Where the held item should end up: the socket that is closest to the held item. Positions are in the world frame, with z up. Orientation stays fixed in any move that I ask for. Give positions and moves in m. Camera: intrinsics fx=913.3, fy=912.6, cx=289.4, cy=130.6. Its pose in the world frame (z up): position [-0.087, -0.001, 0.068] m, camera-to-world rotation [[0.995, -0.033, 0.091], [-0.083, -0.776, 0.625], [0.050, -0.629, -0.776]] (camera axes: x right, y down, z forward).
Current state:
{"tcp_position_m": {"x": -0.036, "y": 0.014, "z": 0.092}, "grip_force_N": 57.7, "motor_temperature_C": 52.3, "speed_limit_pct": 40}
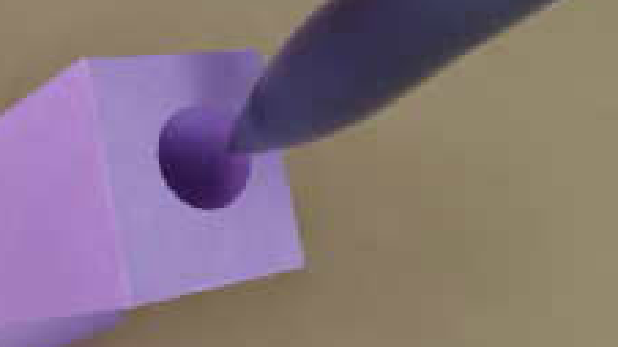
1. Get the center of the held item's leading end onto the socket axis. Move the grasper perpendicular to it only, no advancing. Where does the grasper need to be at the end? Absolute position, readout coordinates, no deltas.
{"x": -0.036, "y": 0.014, "z": 0.092}
